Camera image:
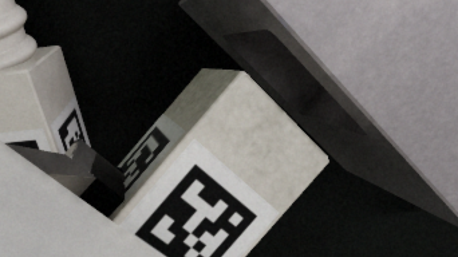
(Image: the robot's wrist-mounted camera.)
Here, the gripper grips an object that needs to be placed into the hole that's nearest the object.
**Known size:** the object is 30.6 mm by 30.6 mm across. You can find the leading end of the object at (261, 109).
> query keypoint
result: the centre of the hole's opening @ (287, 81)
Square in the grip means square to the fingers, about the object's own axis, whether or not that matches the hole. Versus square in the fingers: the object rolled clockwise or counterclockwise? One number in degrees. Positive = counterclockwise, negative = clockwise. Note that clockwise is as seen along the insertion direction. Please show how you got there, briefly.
Across its leading end, its midline runs from (220, 67) to (299, 146)
Square in the fingers, that would run from (219, 67) to (299, 146)
So it's rolled about 1° clockwise
So: -1

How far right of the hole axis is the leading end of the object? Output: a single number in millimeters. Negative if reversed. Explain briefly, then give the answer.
Leading end at (261, 109), hole at (287, 81)
Gap along the axis ≈ 9.1 mm
Pushed straight in, it lands at (286, 80)
Its miss has a component of 1.0 px left
Scale that way ≈ 4.07 px/mm
Offset = 1.0 / 4.07 = 0.2 mm
So: -0.2

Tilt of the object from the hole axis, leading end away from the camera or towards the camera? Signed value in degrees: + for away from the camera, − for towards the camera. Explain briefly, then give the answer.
If it were straight, the object would be seen about 82° from end-on
It's seen about 79° from end-on
Its tail end leans 82 - 79 = 3° towards the camera, so its leading end points away from the camera
So: 3

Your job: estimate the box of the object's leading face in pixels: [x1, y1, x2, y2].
[202, 66, 332, 160]

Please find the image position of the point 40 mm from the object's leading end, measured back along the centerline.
(157, 229)

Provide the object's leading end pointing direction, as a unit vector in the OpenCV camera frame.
[0.65, -0.76, -0.04]

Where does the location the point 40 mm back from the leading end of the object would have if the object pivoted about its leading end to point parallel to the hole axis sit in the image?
(158, 227)
